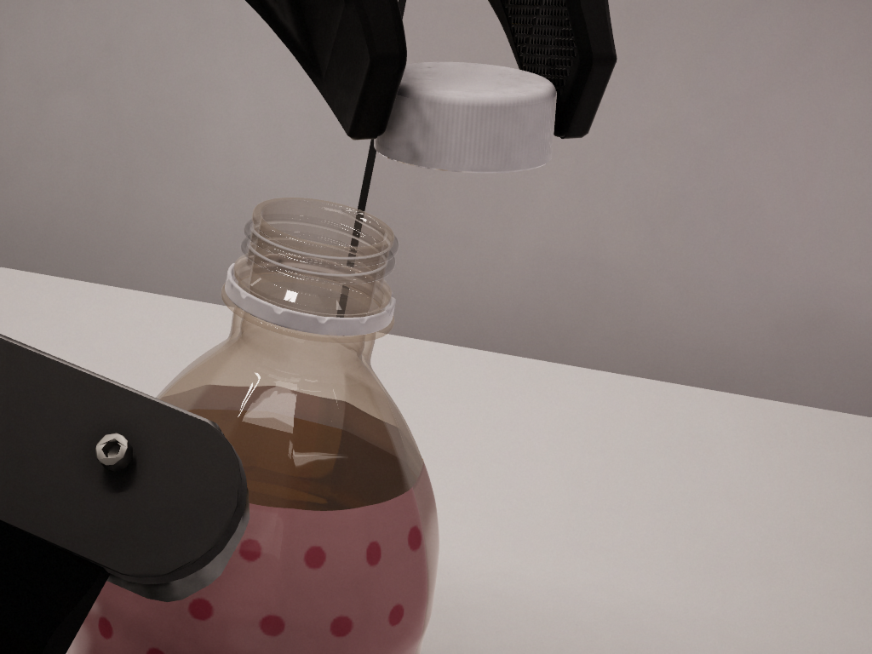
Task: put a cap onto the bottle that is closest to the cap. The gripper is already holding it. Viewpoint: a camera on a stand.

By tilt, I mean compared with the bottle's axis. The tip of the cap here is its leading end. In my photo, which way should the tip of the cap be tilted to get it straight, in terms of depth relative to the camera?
Away from the camera
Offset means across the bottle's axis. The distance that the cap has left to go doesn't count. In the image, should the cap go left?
Yes
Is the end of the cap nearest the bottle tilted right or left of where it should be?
right
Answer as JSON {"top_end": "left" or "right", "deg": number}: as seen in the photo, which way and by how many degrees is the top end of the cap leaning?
{"top_end": "left", "deg": 7.8}
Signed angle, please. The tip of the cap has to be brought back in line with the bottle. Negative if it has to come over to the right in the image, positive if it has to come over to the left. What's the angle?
7.8°
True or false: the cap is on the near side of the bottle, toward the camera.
True
